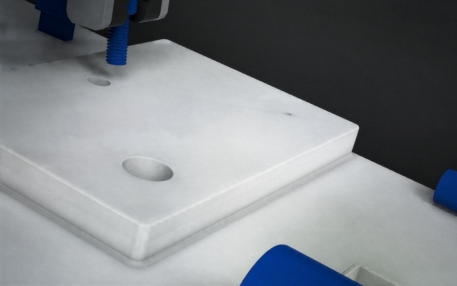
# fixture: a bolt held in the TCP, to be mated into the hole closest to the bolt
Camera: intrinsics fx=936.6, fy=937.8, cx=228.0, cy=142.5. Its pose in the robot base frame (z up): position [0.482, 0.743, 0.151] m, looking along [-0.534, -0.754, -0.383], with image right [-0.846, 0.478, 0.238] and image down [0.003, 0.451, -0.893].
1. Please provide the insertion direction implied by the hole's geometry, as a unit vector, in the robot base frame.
[0.00, 0.00, -1.00]
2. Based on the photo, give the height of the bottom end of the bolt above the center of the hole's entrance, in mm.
8 mm
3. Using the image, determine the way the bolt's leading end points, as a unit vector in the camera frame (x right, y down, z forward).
[-0.11, 0.94, 0.31]
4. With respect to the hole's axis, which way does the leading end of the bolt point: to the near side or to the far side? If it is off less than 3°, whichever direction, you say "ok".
Near side
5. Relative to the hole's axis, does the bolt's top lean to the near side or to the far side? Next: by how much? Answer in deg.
Far side, 5°
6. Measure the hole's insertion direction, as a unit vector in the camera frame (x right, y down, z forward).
[-0.24, 0.89, 0.38]
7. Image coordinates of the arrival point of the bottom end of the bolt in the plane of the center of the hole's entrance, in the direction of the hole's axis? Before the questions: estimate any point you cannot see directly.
[111, 82]
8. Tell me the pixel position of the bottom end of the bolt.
[115, 62]
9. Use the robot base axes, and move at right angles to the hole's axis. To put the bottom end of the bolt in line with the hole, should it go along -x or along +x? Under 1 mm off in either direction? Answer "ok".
+x
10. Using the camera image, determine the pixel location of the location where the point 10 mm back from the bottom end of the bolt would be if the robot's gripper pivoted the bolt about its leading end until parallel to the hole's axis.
[120, 38]
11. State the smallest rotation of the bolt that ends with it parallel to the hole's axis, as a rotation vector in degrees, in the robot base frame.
[-8, -4, 0]
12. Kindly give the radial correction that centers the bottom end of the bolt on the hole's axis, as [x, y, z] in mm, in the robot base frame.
[5.1, -0.9, 0.0]
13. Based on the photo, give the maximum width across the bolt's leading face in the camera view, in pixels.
21 px
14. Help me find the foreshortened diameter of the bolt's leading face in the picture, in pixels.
5 px
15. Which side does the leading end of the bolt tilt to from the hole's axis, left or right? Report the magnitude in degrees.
Right, 7°
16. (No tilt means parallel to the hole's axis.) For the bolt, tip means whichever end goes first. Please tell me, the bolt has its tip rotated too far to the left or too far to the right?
Too far to the right.
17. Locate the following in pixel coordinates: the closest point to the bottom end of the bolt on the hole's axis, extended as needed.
[102, 61]
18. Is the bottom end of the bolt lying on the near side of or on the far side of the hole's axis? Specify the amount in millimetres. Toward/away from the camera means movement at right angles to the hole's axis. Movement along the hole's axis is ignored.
Far side, 1 mm
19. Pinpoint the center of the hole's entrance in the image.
[98, 81]
